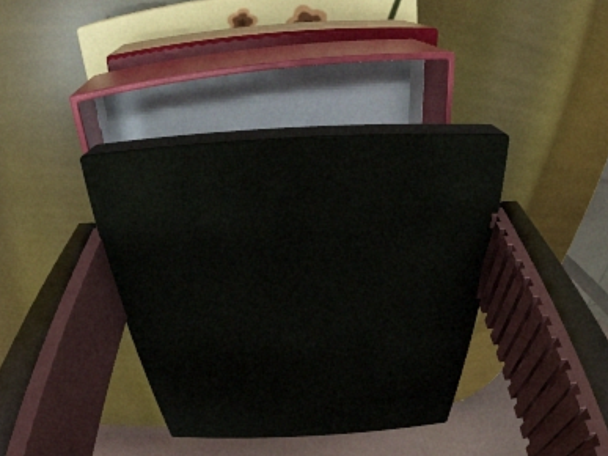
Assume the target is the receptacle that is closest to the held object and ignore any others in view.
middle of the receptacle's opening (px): (285, 242)
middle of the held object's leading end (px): (302, 304)
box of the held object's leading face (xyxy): [94, 123, 493, 416]
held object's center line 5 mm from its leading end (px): (303, 319)
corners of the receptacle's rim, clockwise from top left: (75, 100), (450, 57), (419, 330), (166, 378)
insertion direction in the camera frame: [-0.20, -0.52, 0.83]

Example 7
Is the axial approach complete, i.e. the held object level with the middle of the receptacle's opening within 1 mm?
no
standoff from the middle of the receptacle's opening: 13.9 mm
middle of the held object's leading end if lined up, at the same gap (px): (297, 278)
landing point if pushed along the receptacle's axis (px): (291, 268)

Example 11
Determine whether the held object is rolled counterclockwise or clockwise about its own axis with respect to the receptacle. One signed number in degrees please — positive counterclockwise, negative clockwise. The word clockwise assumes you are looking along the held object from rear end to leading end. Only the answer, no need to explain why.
-1

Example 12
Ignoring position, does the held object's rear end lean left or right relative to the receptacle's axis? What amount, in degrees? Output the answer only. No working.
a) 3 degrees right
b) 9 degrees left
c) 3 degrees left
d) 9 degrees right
b

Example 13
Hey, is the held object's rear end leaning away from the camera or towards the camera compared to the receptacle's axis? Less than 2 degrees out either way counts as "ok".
towards

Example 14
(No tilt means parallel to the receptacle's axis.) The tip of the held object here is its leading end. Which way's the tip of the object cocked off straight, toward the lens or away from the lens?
Away

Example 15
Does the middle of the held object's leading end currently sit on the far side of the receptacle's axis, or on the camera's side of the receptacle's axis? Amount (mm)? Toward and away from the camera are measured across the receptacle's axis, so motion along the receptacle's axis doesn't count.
far side, 7.8 mm

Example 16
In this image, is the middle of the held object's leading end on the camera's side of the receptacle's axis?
no
